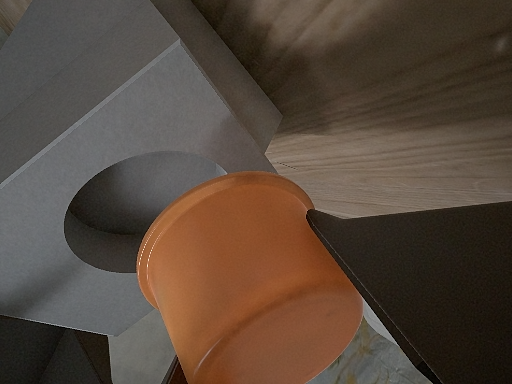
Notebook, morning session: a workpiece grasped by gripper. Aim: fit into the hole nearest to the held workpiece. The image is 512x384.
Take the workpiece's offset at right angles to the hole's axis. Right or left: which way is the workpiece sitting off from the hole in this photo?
right

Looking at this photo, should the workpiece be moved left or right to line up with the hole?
It should be moved left.

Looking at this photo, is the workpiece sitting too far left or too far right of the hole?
It's sitting too far right.

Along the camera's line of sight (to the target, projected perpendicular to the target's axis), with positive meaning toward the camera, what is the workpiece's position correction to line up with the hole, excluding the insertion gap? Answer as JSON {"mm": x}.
{"mm": -5.1}

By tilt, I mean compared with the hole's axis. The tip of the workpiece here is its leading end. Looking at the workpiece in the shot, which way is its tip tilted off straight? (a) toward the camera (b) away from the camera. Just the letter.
b

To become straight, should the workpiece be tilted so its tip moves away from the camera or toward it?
It should be tilted so its tip moves toward the camera.

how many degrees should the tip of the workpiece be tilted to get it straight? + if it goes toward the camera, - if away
+9.6°
